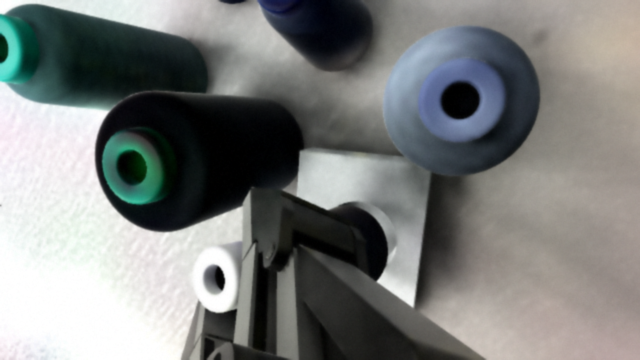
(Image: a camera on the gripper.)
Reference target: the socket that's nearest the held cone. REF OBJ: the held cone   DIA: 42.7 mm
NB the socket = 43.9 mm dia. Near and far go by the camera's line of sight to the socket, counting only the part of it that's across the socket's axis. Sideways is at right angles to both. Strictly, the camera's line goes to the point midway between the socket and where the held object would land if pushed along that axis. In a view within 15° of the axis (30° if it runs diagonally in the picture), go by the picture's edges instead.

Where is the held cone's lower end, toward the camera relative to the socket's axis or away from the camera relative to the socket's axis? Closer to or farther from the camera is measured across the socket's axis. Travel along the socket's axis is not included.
toward
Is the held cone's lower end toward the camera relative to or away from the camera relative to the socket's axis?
toward
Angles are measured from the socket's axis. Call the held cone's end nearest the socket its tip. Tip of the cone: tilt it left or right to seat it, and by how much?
Left by 19°
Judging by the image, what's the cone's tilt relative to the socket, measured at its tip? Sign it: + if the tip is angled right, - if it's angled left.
19°
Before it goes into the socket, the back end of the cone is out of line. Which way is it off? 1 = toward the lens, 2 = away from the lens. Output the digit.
1
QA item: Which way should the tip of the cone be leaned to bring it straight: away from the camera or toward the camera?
The tip should be leaned 2° toward the camera.
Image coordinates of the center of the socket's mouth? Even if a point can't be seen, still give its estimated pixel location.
[357, 239]
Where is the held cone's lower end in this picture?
[349, 247]
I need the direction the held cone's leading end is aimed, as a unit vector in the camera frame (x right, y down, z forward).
[0.52, 0.05, 0.86]
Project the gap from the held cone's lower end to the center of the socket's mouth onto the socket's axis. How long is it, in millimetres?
24.2 mm
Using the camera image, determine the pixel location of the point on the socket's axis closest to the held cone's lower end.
[348, 253]
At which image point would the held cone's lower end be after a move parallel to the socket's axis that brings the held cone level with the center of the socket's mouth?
[358, 233]
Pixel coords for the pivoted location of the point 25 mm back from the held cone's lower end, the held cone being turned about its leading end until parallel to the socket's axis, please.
[338, 265]
